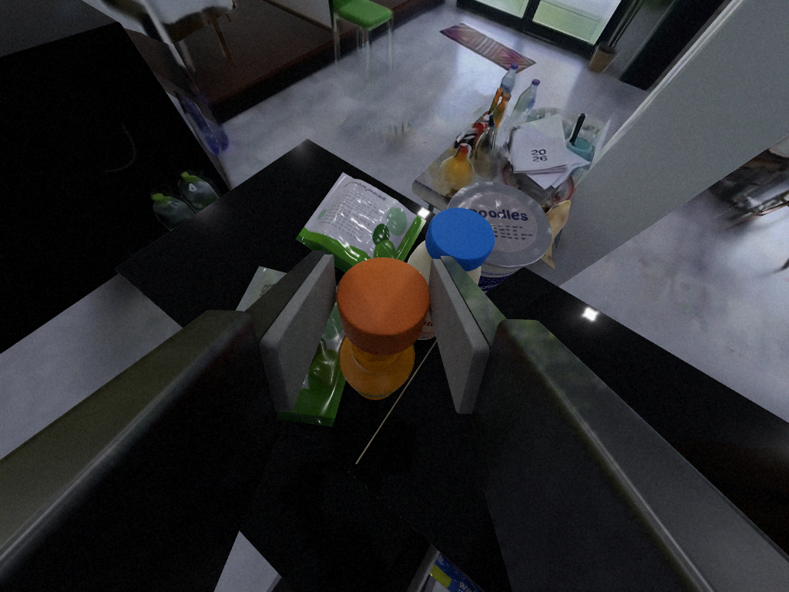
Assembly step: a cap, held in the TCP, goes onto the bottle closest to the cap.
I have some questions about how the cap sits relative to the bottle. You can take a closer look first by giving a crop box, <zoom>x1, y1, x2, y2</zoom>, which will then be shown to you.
<zoom>310, 260, 440, 390</zoom>
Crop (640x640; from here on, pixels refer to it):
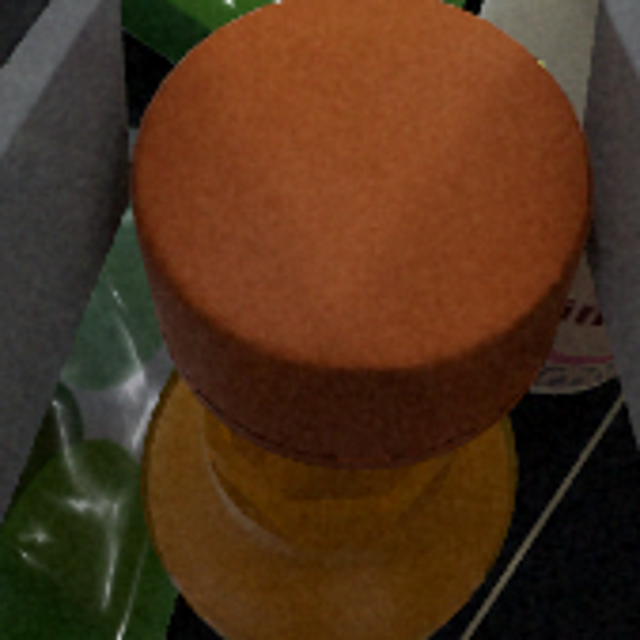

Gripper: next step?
Tilt the cap's tail end 7.8 deg toward the camera, pivoting on its lower end. Shift the cap 1.5 mm left and 2.0 mm toward the camera. Then slide it straight on.
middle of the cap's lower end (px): [360, 277]
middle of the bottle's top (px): [335, 385]
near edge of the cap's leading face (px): [346, 473]
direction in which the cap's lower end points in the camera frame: [-0.06, 0.53, 0.84]
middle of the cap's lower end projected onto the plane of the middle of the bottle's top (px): [351, 366]
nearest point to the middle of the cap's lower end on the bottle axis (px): [339, 299]
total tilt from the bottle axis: 7.9 deg
